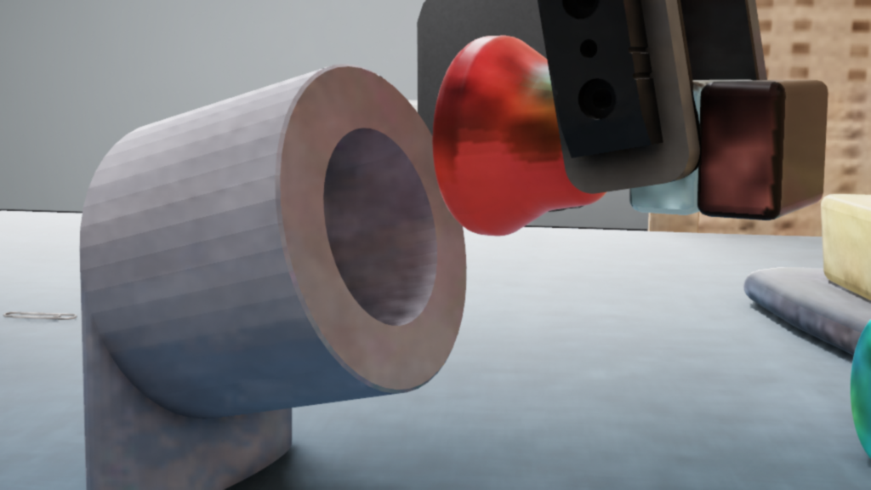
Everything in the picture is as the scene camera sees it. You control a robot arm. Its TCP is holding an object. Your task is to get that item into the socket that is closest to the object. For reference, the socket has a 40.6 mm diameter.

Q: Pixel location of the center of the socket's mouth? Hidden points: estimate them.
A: x=384, y=226

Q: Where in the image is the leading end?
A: x=481, y=136

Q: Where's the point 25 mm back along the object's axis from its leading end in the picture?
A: x=595, y=139

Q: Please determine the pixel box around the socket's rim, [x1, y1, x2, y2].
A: [323, 127, 437, 325]

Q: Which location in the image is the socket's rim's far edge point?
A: x=432, y=212

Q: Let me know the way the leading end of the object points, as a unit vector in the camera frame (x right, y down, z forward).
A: [-0.84, -0.08, 0.54]

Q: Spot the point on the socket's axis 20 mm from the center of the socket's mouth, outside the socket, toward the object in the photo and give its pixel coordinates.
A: x=469, y=206

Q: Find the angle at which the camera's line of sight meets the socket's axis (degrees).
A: 58

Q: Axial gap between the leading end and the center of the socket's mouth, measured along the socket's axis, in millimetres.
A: 21 mm

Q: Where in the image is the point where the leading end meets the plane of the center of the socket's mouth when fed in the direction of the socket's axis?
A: x=395, y=158

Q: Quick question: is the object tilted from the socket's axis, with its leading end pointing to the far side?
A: Yes

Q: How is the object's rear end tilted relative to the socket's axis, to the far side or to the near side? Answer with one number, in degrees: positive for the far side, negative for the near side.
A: -5

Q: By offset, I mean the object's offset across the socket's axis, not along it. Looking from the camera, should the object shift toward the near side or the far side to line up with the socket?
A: Near side

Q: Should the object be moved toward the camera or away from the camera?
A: toward the camera
